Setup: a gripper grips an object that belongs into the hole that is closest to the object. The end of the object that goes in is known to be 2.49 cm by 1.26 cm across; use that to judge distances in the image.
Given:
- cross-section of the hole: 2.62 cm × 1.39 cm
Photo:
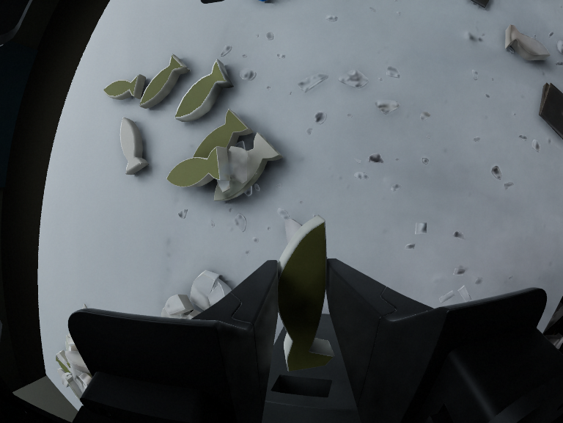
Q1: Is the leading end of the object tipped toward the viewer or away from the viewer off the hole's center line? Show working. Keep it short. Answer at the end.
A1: If it were straight, the object would be seen about 57° from end-on
It's seen about 55° from end-on
Its back end leans 57 - 55 = 2° toward the viewer, so its leading end points away from the viewer
So: away
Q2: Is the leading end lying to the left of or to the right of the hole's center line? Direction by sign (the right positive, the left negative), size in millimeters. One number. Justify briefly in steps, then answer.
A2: Leading end at (304, 361), hole at (302, 385)
Gap along the axis ≈ 14.1 mm
Pushed straight in, it lands at (303, 386)
Its miss has a component of 1.2 px to the right
Scale that way ≈ 2.21 px/mm
Offset = 1.2 / 2.21 = 0.5 mm
So: 0.5
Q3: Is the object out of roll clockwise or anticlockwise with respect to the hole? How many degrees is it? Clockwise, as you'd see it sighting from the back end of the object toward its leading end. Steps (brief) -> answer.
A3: Across its leading end, its midline runs from (285, 363) to (323, 359)
Matched to the hole, that would run from (285, 359) to (324, 363)
So it's rolled about 22° anticlockwise
So: 22° anticlockwise
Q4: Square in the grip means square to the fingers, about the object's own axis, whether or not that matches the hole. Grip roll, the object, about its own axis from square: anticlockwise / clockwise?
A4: anticlockwise
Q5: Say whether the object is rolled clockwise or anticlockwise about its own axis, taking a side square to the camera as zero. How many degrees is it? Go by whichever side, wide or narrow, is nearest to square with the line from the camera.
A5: 14° anticlockwise
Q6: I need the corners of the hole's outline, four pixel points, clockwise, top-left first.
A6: (278, 374), (332, 379), (329, 397), (270, 391)
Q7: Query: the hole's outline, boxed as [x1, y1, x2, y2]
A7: [270, 374, 332, 397]
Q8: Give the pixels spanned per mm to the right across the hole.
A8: 2.2
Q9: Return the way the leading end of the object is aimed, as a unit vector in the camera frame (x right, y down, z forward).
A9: [0.01, 1.00, 0.08]
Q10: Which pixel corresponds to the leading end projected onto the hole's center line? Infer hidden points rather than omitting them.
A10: (303, 361)
